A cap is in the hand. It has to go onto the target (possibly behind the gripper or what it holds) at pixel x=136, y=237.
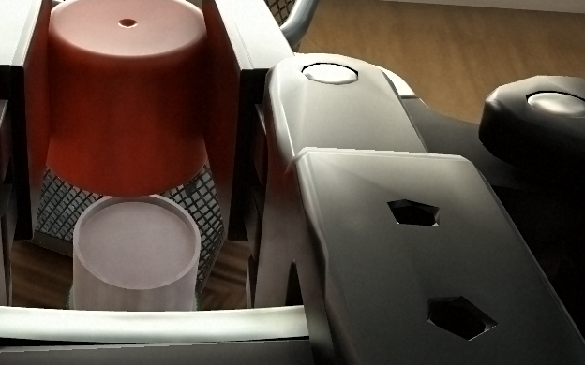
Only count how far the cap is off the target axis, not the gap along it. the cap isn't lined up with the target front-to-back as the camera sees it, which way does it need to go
back, away from the camera

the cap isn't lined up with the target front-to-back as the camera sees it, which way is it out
forward, toward the camera

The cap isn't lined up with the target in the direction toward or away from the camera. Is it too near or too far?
Too near

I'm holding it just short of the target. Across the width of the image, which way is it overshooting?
To the left.

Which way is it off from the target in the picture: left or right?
Left

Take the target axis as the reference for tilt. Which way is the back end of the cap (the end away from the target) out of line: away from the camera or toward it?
Away from the camera
